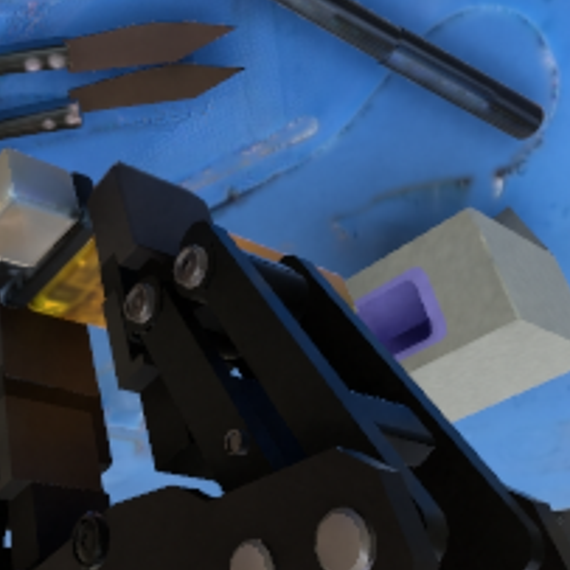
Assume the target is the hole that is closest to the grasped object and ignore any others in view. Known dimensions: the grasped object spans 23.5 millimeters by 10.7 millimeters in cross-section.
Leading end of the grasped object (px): [312, 325]
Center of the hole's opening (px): [374, 331]
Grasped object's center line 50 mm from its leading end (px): [129, 268]
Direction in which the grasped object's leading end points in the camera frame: [0.74, 0.25, 0.63]
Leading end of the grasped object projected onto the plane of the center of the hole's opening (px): [402, 353]
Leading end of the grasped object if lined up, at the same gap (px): [284, 301]

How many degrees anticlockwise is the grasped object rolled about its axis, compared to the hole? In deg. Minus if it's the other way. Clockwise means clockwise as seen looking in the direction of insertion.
6

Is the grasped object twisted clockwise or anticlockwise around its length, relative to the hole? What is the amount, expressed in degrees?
Anticlockwise, 6°

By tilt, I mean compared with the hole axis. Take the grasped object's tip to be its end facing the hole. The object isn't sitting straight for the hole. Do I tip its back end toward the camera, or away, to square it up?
Toward

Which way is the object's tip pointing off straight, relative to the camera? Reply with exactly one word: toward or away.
toward

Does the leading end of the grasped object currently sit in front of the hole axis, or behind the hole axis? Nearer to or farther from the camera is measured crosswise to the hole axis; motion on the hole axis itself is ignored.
In front

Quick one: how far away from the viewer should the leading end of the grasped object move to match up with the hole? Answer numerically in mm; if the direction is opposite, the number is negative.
9
